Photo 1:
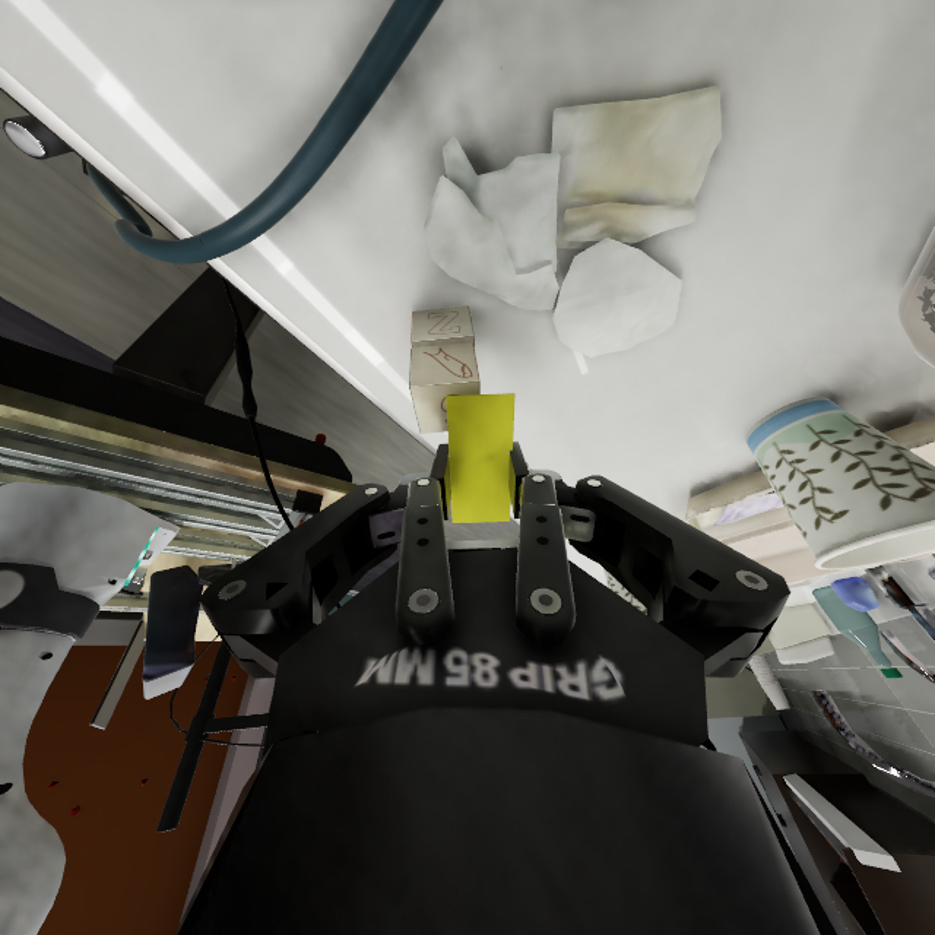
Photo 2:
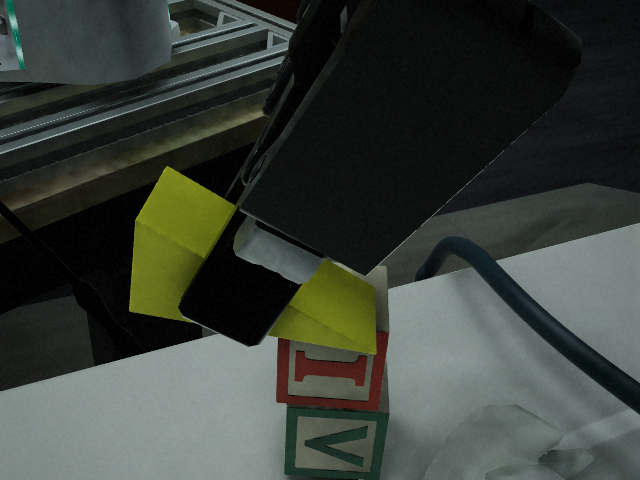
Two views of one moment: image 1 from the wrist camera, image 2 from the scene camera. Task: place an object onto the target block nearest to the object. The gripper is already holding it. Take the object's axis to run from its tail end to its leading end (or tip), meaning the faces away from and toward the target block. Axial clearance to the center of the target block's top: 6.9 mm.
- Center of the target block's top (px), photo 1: (447, 409)
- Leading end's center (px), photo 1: (480, 445)
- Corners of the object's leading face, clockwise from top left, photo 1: (445, 395), (515, 393), (505, 483), (453, 485)
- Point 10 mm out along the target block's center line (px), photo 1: (448, 425)
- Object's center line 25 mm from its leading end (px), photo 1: (482, 484)
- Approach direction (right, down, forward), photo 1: [-0.09, -0.80, 0.59]
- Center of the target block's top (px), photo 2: (335, 292)
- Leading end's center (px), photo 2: (260, 299)
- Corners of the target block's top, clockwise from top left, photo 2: (287, 257), (387, 264), (390, 333), (277, 324)
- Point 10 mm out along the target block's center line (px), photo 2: (338, 263)
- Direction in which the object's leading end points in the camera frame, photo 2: [-0.17, 0.85, 0.50]
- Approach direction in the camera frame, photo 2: [-0.05, 0.83, 0.56]
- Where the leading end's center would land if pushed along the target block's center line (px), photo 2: (260, 319)
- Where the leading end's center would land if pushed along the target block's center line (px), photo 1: (478, 435)
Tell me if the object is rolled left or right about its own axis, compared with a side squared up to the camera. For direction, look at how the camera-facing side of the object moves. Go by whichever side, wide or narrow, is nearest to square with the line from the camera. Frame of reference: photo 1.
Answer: Right
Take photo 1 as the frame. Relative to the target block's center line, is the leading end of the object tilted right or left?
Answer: Right
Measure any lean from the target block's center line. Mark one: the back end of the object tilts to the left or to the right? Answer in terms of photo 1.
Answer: left
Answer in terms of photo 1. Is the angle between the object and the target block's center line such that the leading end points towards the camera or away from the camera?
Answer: Away
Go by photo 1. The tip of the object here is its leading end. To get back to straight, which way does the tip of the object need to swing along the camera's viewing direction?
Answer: Toward the camera
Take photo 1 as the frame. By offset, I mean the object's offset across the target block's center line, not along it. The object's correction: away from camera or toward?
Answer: Toward the camera.
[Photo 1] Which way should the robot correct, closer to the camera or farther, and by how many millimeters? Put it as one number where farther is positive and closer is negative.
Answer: -20.0 mm
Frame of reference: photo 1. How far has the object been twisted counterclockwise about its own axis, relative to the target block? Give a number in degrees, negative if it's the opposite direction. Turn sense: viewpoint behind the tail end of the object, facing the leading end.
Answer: -1
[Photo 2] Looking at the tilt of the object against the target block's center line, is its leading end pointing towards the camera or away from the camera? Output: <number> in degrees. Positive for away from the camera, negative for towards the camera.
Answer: -4
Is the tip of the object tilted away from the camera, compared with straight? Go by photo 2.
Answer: No
